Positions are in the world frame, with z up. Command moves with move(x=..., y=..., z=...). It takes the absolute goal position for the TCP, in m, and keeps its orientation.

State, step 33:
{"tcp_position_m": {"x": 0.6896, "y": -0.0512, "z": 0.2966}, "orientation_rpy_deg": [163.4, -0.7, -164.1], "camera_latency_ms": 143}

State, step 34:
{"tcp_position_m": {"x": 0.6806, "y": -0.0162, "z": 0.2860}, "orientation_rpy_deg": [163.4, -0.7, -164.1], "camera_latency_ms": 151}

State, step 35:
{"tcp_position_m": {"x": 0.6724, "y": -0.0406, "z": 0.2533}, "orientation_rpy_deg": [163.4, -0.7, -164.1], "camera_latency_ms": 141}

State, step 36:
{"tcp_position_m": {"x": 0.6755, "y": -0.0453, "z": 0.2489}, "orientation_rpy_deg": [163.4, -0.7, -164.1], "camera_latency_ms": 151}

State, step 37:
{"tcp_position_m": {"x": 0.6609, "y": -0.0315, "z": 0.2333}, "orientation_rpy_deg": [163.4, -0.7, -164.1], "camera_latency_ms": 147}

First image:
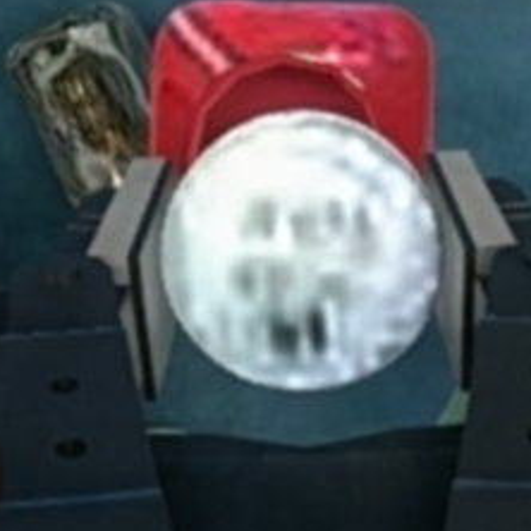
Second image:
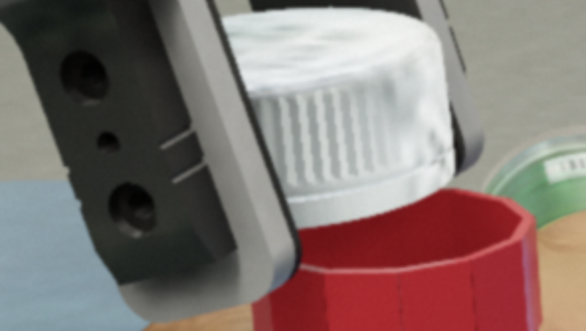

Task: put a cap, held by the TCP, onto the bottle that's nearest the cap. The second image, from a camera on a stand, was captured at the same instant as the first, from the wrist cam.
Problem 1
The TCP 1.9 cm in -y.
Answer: move(x=0.6609, y=-0.0505, z=0.2333)

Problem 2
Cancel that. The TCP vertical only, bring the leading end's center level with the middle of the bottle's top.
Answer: move(x=0.6609, y=-0.0315, z=0.2277)

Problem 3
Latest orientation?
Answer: [163.4, -0.7, -164.1]
